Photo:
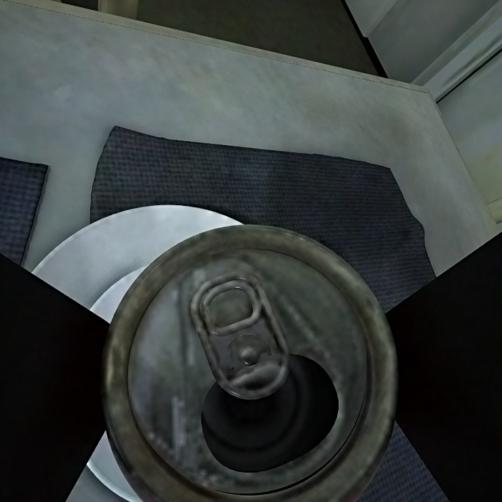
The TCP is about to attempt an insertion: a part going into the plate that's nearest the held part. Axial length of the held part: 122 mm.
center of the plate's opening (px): x=192, y=355
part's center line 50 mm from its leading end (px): x=248, y=385
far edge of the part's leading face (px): x=298, y=380
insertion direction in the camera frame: [-0.44, 0.36, 0.82]
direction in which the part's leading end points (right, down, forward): [-0.01, 0.44, 0.90]
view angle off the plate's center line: 18.1 degrees
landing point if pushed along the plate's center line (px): x=222, y=395
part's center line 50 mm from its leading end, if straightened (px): x=305, y=391
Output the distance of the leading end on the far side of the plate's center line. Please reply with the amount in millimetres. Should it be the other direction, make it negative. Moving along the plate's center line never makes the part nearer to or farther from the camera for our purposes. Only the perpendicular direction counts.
15.0
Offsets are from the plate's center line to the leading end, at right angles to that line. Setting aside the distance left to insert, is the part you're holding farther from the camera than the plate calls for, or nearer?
Farther
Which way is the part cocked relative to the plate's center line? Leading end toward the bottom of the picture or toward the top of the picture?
down
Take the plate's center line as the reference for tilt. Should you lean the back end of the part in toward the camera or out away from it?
away
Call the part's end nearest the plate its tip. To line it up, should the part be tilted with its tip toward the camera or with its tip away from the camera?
Tilt it 24.7° with its tip toward the camera.
